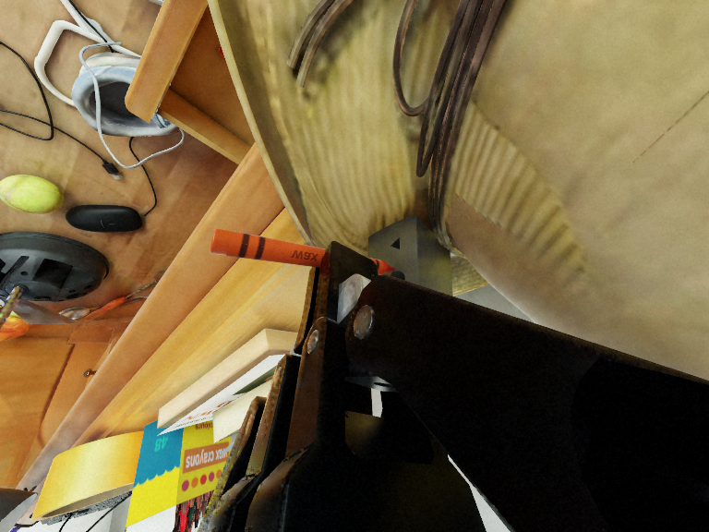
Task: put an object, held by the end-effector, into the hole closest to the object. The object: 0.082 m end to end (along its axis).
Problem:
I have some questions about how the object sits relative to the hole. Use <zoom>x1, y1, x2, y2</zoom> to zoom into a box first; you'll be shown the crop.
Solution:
<zoom>340, 220, 440, 320</zoom>
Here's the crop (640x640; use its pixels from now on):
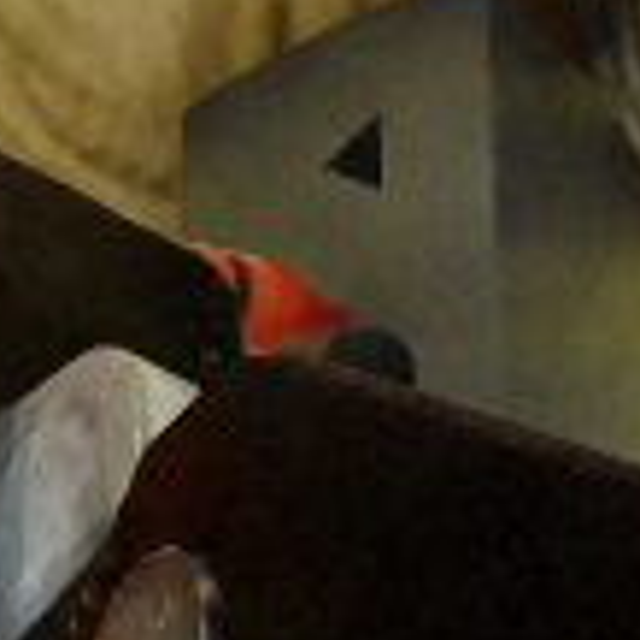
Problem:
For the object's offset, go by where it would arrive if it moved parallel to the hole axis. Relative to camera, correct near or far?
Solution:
Near
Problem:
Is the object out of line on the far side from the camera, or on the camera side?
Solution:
On the far side from the camera, 3 mm.
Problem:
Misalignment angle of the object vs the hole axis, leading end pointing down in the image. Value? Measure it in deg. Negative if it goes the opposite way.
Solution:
-3.0
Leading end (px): (340, 320)
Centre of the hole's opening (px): (363, 377)
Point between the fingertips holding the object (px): (19, 292)
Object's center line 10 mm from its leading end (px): (261, 307)
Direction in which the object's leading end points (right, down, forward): [0.74, 0.11, 0.67]
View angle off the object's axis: 38.2 degrees
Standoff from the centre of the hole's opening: 1 mm
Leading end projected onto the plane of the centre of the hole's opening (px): (351, 322)
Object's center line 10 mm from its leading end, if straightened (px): (259, 299)
